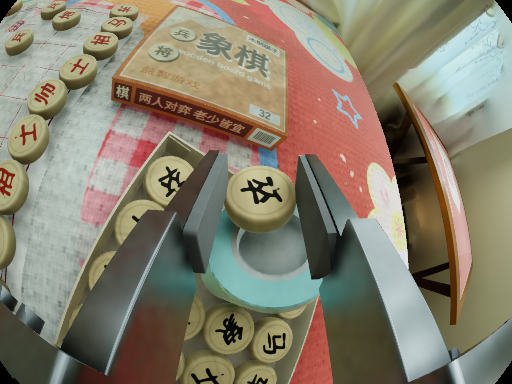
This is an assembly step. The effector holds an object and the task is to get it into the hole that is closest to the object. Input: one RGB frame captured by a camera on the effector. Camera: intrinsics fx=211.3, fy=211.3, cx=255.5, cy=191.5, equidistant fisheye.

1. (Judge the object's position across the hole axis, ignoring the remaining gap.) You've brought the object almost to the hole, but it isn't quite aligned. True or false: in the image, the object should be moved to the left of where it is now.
False

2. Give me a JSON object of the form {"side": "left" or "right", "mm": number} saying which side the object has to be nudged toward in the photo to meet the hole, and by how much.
{"side": "right", "mm": 6.1}
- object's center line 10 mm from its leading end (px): [260, 190]
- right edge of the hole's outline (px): [312, 238]
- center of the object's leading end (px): [259, 206]

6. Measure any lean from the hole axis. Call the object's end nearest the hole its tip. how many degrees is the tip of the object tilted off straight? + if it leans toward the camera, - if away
-4°

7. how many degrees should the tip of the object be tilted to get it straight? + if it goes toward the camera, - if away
+4°
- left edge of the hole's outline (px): [236, 239]
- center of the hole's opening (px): [274, 239]

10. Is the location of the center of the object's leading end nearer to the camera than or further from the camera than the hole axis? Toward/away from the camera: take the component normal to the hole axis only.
further
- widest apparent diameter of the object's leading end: 65 px
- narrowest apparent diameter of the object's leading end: 53 px

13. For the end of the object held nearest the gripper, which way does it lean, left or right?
right

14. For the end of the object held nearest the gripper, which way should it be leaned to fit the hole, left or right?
left
